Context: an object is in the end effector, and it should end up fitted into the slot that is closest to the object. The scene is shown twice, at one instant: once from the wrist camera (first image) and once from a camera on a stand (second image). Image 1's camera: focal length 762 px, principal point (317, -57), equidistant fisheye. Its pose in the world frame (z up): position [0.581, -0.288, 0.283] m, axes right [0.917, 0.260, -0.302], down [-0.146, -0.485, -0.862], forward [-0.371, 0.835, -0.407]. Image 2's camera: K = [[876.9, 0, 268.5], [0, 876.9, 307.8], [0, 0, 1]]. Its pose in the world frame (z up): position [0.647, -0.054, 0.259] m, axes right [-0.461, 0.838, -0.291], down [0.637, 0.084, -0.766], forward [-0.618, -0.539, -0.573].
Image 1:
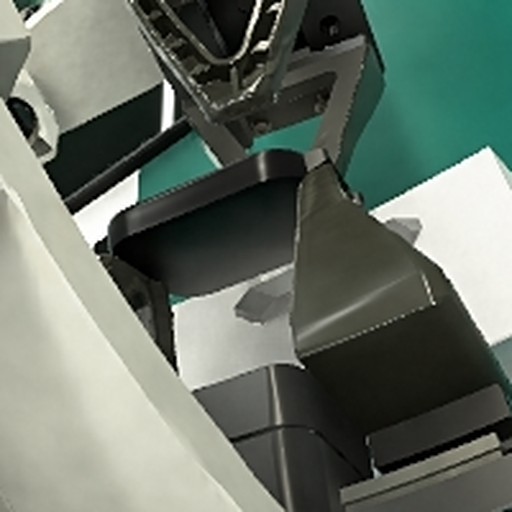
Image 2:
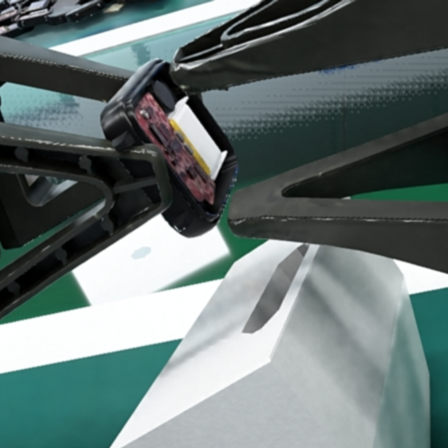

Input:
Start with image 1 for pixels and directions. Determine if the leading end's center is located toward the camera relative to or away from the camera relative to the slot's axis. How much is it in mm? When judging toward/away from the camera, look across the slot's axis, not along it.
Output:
Away, 0.9 mm
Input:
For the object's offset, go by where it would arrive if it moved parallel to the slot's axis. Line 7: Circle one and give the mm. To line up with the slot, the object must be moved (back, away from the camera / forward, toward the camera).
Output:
Forward, toward the camera, 0.9 mm
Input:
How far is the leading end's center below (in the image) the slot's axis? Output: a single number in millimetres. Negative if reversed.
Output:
2.5
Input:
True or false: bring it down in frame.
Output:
False
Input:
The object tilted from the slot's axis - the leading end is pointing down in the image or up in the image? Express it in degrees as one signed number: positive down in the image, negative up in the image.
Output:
8.2
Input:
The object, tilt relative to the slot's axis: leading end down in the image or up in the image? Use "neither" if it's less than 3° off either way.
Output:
Down
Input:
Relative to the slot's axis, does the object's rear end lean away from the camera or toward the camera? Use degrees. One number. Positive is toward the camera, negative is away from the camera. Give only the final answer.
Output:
3.3
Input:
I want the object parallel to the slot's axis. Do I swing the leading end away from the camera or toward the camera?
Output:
Toward
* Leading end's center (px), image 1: (267, 260)
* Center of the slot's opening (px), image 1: (324, 273)
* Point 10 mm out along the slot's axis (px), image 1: (306, 266)
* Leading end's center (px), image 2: (218, 205)
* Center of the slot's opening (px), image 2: (278, 285)
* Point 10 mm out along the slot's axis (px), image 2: (255, 254)
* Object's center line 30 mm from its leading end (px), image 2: (146, 108)
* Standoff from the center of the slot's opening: 25.4 mm
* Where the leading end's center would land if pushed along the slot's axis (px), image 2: (276, 283)
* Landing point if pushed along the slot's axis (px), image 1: (318, 281)
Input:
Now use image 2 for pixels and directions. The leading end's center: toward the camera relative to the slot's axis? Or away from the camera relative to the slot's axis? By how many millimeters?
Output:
Away, 2.6 mm
